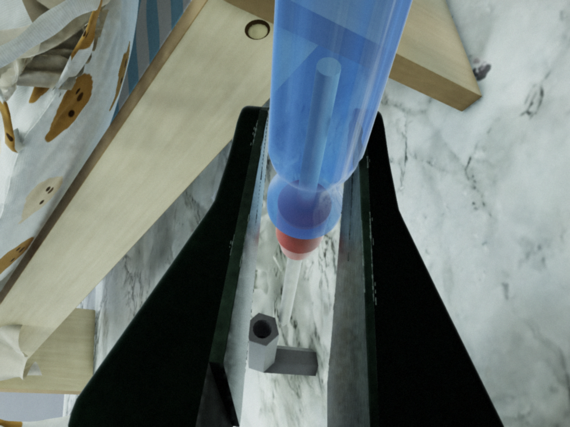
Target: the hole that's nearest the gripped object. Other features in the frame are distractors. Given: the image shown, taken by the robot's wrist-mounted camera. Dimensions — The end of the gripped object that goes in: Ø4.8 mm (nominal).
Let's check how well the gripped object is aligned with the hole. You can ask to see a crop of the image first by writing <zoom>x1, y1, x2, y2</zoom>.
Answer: <zoom>220, 280, 330, 390</zoom>
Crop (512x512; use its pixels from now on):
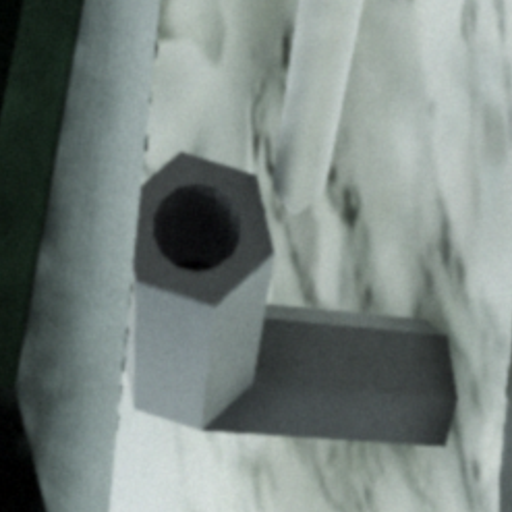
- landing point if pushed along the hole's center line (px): (293, 213)
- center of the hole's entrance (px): (197, 227)
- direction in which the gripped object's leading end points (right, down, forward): [-0.05, 0.46, 0.89]
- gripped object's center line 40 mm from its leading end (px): (320, 58)
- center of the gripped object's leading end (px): (294, 206)
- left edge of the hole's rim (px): (152, 221)
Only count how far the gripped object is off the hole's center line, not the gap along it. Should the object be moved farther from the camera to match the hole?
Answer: No
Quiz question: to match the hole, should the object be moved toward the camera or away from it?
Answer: Toward it
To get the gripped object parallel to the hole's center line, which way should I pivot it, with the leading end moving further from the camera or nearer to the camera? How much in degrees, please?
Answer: 0°
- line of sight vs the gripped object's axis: 17°
